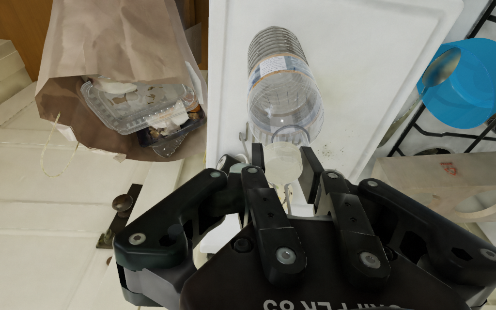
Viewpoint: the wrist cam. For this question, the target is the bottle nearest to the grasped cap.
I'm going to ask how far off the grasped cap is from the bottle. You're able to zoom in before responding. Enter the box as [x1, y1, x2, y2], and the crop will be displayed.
[210, 120, 310, 220]
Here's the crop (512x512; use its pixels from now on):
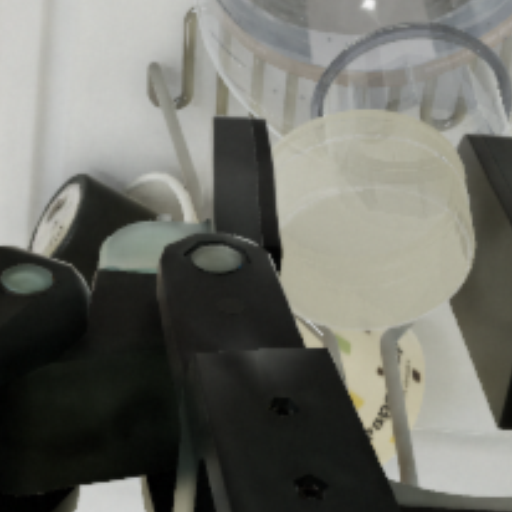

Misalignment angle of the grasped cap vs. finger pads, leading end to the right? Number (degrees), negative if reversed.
0

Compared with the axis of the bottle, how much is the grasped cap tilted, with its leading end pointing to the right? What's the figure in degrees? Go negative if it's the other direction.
0

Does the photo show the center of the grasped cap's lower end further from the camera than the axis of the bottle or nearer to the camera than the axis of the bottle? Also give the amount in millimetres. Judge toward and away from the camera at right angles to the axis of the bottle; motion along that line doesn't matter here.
nearer, 2.6 mm

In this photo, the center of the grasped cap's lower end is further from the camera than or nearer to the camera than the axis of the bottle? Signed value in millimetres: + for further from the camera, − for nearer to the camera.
-2.6
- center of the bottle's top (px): (420, 160)
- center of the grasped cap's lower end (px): (358, 191)
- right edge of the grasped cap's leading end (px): (465, 174)
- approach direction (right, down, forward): [0.01, -0.67, 0.74]
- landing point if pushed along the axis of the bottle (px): (354, 156)
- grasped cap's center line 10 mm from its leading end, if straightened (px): (365, 245)
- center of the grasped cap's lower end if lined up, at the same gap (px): (427, 194)
